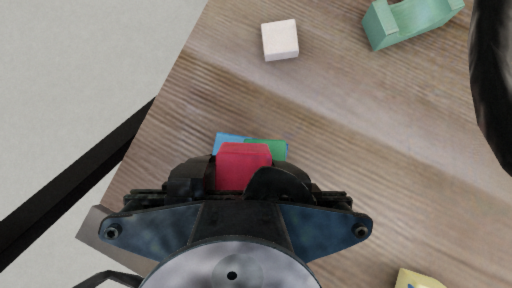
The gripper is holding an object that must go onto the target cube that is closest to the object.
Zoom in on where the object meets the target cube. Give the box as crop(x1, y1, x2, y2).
crop(150, 80, 300, 230)
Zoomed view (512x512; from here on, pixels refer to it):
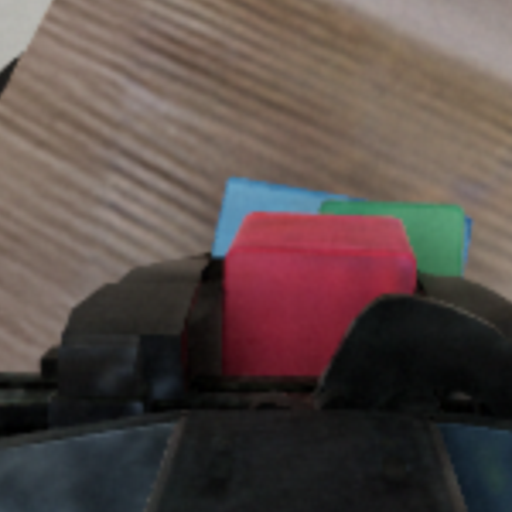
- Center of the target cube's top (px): (387, 275)
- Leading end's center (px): (318, 291)
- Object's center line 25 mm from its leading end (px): (318, 334)
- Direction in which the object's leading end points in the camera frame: [-0.05, -0.19, 0.98]
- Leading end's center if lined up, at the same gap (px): (383, 274)
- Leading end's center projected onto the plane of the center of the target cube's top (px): (325, 290)

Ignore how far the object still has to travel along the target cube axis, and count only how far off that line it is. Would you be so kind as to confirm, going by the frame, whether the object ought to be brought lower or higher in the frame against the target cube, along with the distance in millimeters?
Higher, 3.1 mm

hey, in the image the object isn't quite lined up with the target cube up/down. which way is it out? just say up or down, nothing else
down

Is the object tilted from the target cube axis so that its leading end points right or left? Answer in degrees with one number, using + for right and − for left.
-8

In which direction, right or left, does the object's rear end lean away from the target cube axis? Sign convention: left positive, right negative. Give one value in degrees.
-8

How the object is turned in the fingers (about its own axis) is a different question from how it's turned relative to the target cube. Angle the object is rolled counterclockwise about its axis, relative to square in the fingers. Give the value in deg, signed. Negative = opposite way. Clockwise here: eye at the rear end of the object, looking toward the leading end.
-2

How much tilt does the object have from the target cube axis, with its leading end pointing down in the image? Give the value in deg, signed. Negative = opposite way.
-15

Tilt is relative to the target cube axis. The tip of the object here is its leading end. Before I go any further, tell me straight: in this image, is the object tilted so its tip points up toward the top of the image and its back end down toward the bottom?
Yes

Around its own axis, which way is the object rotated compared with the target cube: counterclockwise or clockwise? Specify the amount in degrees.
Clockwise, 2 degrees
